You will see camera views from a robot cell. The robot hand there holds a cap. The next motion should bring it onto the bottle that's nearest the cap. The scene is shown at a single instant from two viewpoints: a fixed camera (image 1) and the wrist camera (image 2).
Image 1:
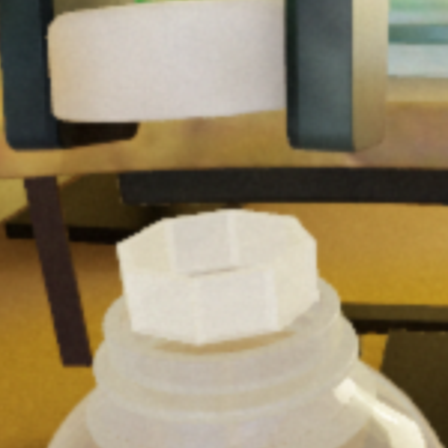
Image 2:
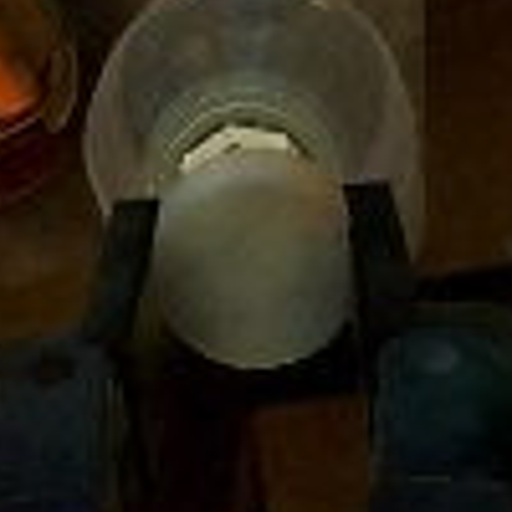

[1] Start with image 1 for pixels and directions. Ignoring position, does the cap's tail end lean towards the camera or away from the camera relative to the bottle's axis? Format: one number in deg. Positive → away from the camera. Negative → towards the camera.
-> 5

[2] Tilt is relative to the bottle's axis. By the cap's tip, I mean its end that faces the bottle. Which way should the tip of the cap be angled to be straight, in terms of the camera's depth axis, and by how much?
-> Away from the camera, 5°

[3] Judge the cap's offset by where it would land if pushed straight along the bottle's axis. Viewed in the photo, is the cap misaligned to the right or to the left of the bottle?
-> Left

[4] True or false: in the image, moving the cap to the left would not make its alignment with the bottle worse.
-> False
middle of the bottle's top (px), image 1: (213, 242)
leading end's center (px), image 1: (185, 102)
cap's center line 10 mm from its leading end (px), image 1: (178, 11)
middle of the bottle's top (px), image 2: (245, 207)
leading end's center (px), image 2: (256, 242)
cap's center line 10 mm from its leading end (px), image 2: (255, 273)
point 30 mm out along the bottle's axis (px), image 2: (241, 273)
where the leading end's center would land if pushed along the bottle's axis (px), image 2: (256, 209)
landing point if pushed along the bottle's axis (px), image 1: (201, 240)

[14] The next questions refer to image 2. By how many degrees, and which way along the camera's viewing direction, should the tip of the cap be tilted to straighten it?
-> 5° away from the camera

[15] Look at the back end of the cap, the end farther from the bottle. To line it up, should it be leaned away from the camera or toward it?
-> Toward it
